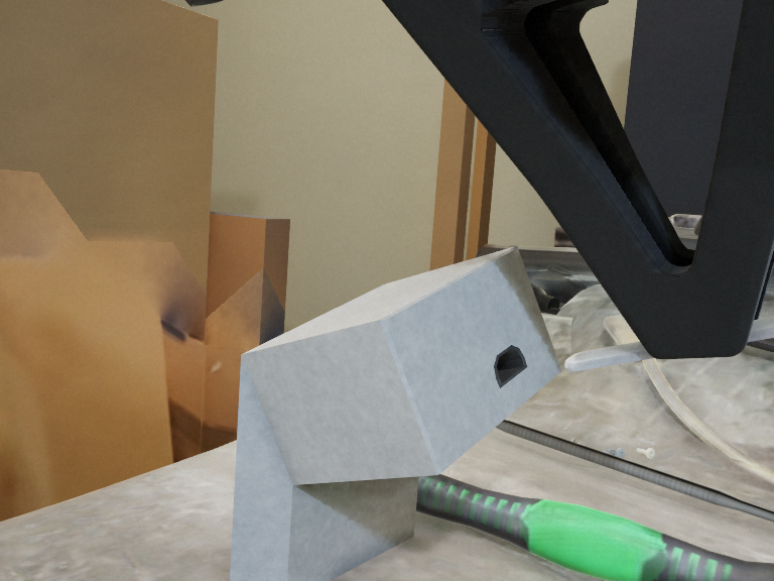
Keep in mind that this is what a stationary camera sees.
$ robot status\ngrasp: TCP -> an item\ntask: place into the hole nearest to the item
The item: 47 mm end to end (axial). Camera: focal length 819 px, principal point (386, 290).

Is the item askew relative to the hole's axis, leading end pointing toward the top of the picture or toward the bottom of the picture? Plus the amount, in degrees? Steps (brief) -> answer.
Leading end at (565, 362)
30 mm back along its center line: (735, 332)
If it were straight, that would be at (729, 335)
The difference has a component of 2.0 px toward the top of the picture
At about 6.35 px/mm, that's 2.0 / 6.35 = 0.3 mm
Its tail end leans asin(0.3 / 30) = 1° that way, so its leading end points toward the bottom of the picture
Answer: Down, 1 degree
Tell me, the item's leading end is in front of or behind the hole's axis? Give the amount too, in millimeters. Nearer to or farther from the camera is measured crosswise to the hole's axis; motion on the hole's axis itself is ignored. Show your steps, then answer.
Leading end at (565, 362), hole at (509, 363)
Gap along the axis ≈ 10.6 mm
Pushed straight in, it lands at (517, 370)
Its miss has a component of 6.5 px away from the viewer
Scale that way ≈ 3.01 px/mm
Offset = 6.5 / 3.01 = 2.2 mm
Answer: Behind, 2.2 mm
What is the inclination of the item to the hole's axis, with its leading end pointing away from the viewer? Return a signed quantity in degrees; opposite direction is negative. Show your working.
Leading end at (565, 362)
30 mm back along its center line: (735, 332)
If it were straight, that would be at (729, 335)
The difference has a component of 7.5 px away from the viewer
At about 2.33 px/mm, that's 7.5 / 2.33 = 3.2 mm
Its tail end leans asin(3.2 / 30) = 6° that way, so its leading end points toward the viewer
Answer: -6
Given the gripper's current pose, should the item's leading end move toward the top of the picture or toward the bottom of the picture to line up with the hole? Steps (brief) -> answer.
Leading end at (565, 362), hole at (509, 363)
Gap along the axis ≈ 10.6 mm
Pushed straight in, it lands at (517, 370)
Its miss has a component of 8.2 px toward the bottom of the picture
Scale that way ≈ 5.32 px/mm
Offset = 8.2 / 5.32 = 1.5 mm
Answer: Up
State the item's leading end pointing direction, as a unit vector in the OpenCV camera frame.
[-0.78, 0.21, 0.58]
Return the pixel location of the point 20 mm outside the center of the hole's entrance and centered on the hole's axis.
(604, 347)
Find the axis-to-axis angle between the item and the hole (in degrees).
6 degrees
